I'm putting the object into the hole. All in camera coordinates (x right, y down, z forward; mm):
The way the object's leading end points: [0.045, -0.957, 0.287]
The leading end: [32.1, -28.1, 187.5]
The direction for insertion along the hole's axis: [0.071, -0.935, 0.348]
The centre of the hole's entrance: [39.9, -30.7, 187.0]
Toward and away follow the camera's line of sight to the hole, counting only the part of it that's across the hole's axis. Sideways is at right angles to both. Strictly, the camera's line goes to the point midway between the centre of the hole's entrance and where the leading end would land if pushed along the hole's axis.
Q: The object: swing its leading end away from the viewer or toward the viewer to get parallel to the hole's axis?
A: Away

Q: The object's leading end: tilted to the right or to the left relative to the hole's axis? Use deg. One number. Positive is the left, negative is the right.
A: 0.8

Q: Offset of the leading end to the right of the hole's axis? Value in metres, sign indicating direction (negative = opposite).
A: -0.0077
